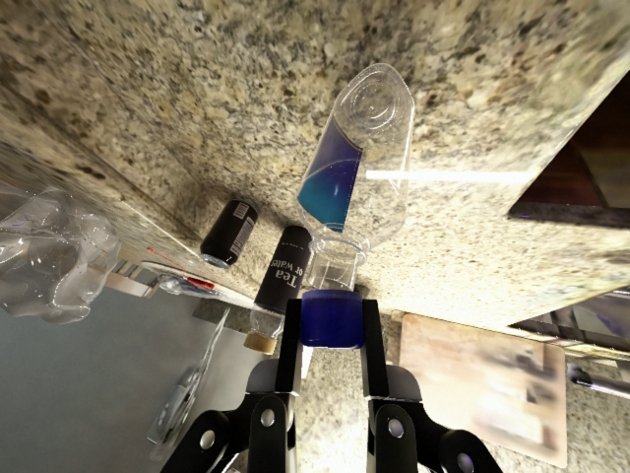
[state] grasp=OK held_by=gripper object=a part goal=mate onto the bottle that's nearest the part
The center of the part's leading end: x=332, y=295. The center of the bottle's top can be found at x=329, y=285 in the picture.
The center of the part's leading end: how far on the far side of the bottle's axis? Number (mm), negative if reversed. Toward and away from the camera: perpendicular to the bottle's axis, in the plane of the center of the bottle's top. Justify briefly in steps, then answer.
Leading end at x=332, y=295, bottle at x=329, y=285
Gap along the axis ≈ 4.6 mm
Pushed straight on, it lands at x=334, y=287
Its miss has a component of 0.0 px to the near side
Scale that way ≈ 0.56 px/mm
Offset = 0.0 / 0.56 = 0.0 mm
=> 0.0
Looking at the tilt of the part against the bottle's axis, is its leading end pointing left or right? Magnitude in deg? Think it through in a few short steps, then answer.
Leading end at x=332, y=295
20 mm back along its center line: x=331, y=339
If it were straight, that would be at x=322, y=337
The difference has a component of 10.1 px right
At about 2.18 px/mm, that's 10.1 / 2.18 = 4.6 mm
Its rear end leans asin(4.6 / 20) = 13° that way, so its leading end points left
=> 13° left
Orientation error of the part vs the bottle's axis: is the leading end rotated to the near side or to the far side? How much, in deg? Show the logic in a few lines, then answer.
If it were straight, the part would be seen about 76° from end-on
It's seen about 79° from end-on
Its rear end leans 79 - 76 = 3° to the far side, so its leading end points to the near side
=> 3° to the near side
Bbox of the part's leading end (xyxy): [301, 288, 362, 301]
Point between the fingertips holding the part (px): x=332, y=306
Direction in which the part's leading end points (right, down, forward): [0.04, -0.89, 0.45]
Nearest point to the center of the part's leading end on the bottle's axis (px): x=327, y=294
